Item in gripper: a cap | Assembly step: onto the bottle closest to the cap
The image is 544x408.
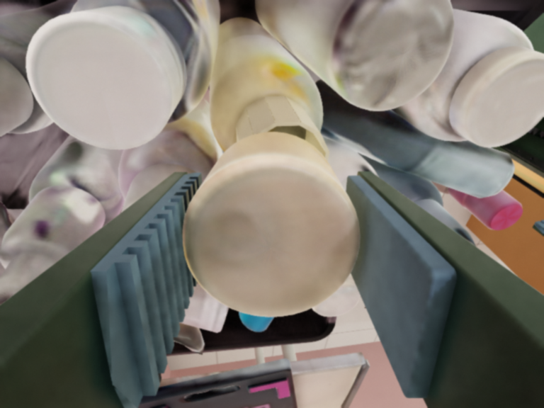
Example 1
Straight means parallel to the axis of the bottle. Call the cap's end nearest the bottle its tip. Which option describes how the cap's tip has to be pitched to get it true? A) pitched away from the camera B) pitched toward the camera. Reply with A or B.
B
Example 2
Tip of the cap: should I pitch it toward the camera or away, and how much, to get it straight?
Toward, 17°
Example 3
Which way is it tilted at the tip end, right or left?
right
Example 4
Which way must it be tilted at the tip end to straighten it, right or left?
left
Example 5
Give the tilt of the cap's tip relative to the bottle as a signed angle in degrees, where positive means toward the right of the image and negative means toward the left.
+4°
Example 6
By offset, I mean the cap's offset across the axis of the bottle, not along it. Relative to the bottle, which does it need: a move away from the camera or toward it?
away
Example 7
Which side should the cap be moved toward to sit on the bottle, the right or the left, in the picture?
right
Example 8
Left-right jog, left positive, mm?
-7.7 mm
